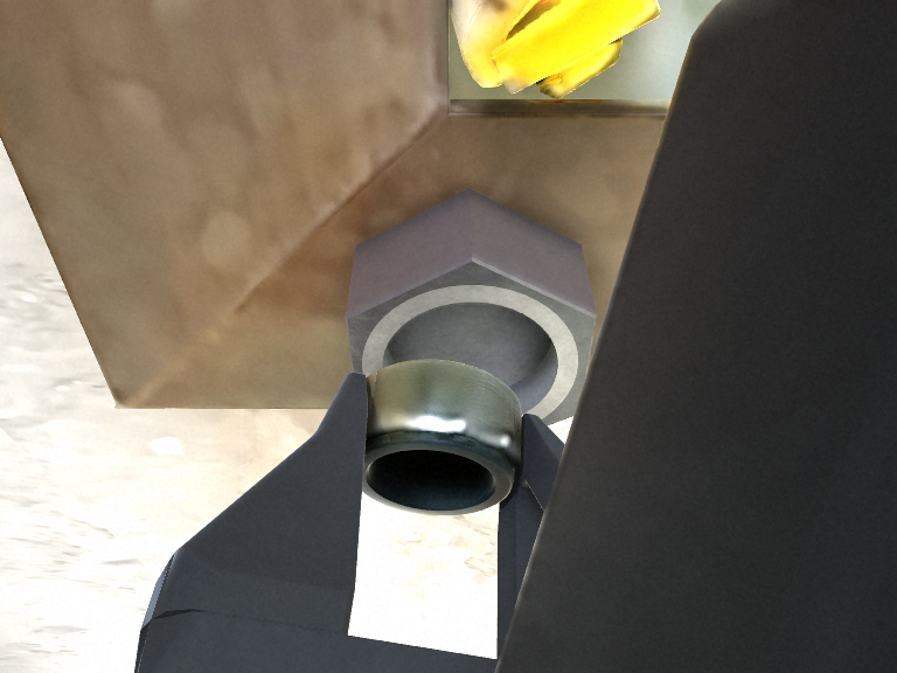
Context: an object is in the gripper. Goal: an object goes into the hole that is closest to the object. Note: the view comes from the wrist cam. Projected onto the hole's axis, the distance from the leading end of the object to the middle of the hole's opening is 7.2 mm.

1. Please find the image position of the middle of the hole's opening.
[470, 369]

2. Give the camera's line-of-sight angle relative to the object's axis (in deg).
58

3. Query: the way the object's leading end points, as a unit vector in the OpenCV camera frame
[0.07, -0.79, 0.61]

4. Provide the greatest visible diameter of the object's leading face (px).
167

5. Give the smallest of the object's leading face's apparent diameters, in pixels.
90

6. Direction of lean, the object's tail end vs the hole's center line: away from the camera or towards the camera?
away

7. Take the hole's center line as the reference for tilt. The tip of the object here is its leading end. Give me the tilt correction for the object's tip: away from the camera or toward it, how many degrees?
Away from the camera, 10°

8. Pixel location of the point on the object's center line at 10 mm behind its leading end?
[434, 447]

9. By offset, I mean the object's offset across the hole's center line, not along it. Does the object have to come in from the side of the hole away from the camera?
Yes

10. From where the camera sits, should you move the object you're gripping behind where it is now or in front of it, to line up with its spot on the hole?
In front

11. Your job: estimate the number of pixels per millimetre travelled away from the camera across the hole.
3.3

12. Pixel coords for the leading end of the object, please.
[437, 405]

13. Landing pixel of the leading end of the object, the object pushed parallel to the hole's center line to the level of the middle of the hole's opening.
[438, 381]
